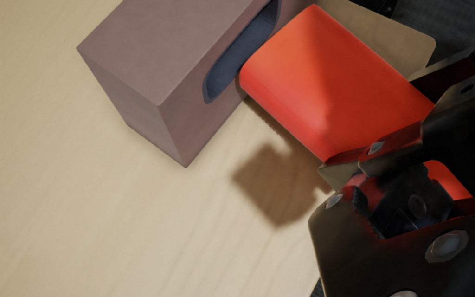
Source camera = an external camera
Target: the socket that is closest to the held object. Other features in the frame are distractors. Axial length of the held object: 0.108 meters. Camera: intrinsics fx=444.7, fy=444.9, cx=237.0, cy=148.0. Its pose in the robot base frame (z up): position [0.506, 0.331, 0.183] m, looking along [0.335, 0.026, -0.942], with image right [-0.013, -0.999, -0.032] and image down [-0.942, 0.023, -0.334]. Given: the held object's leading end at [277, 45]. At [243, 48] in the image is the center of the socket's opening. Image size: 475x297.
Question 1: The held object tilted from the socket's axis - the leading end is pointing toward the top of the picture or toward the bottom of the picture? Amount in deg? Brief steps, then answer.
Leading end at [277, 45]
50 mm back along its center line: [380, 134]
If it were straight, that would be at [393, 117]
The difference has a component of 20.9 px toward the bottom of the picture
At about 2.94 px/mm, that's 20.9 / 2.94 = 7.1 mm
Its tail end leans asin(7.1 / 50) = 8° that way, so its leading end points toward the top of the picture
Answer: up, 8 degrees

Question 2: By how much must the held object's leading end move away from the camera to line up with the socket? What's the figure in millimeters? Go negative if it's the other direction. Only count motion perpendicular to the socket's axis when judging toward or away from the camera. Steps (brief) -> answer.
Leading end at [277, 45], socket at [243, 48]
Gap along the axis ≈ 8.0 mm
Pushed straight in, it lands at [259, 34]
Its miss has a component of 6.6 px further from the camera
Scale that way ≈ 0.87 px/mm
Offset = 6.6 / 0.87 = 7.6 mm
Answer: -7.6

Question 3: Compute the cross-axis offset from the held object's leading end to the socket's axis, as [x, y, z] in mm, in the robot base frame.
[-8.0, 6.2, 3.2]

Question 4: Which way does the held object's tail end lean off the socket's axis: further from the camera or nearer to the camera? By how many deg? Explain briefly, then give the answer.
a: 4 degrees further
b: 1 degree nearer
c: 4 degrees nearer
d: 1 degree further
If it were straight, the held object would be seen about 74° from end-on
It's seen about 70° from end-on
Its tail end leans 74 - 70 = 4° nearer to the camera, so its leading end points further from the camera
Answer: c

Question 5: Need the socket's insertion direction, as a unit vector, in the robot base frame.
[0.61, 0.79, 0.00]

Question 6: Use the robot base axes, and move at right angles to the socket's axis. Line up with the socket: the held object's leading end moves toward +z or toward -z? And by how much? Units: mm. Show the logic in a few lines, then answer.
Move toward the bottom of the picture ≈ 7.5 mm, along [-0.70, 0.54, -0.46]
Move further from the camera ≈ -7.6 mm, along [0.37, -0.28, -0.89]
z: 7.5 × -0.46 + -7.6 × -0.89 = 3.3 mm
Answer: +z, 3.3 mm
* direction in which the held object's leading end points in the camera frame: [-0.69, -0.67, 0.26]
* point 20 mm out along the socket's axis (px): [288, 77]
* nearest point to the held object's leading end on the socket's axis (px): [261, 60]
